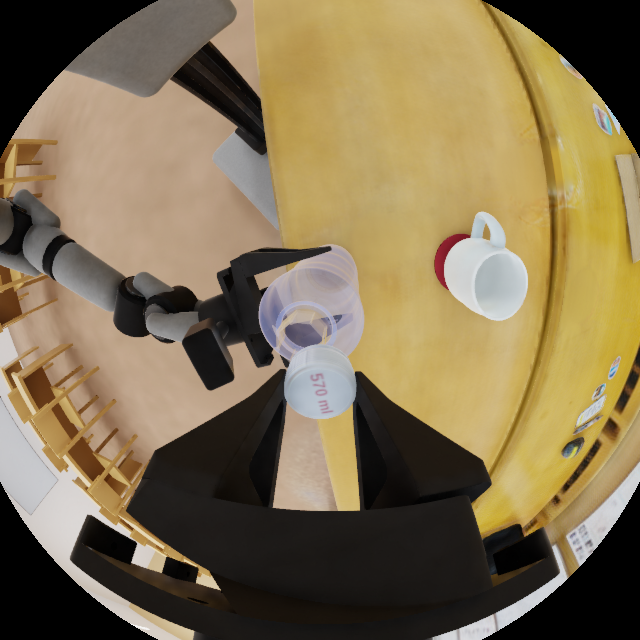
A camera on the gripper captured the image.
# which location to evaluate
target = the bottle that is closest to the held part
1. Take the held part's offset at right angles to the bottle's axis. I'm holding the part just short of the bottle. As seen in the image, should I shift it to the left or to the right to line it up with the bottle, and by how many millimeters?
To the left, 14 mm
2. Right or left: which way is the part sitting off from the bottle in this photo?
right
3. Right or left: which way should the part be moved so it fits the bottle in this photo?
left
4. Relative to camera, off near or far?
Far
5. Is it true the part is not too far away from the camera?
No
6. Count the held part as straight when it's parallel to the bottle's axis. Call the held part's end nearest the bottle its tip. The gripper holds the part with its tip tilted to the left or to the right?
The tip is tilted to the left.
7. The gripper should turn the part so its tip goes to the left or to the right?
So the tip goes to the right.
